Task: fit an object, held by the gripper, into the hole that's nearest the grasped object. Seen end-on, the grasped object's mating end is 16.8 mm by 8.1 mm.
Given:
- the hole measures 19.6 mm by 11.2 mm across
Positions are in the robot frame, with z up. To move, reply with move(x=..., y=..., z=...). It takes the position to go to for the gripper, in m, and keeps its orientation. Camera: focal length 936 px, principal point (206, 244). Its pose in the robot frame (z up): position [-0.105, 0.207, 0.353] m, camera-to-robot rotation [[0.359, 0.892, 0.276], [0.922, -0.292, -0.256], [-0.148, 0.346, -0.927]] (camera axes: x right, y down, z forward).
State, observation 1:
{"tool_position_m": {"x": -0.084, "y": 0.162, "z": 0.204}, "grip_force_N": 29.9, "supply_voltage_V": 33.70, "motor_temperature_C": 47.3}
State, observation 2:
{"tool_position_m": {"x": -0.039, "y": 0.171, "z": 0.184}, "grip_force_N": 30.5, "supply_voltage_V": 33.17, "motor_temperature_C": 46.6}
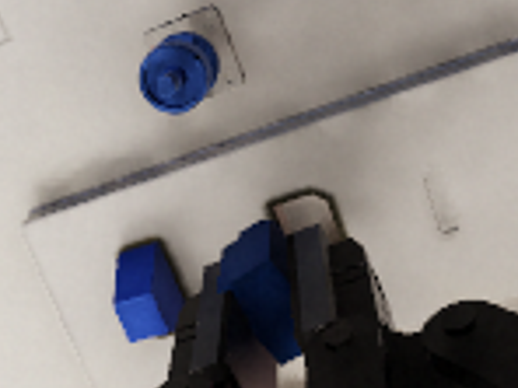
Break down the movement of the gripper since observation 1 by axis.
{"x": 0.045, "y": 0.009, "z": -0.020}
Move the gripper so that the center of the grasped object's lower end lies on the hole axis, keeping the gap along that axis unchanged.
move(x=-0.037, y=0.178, z=0.184)
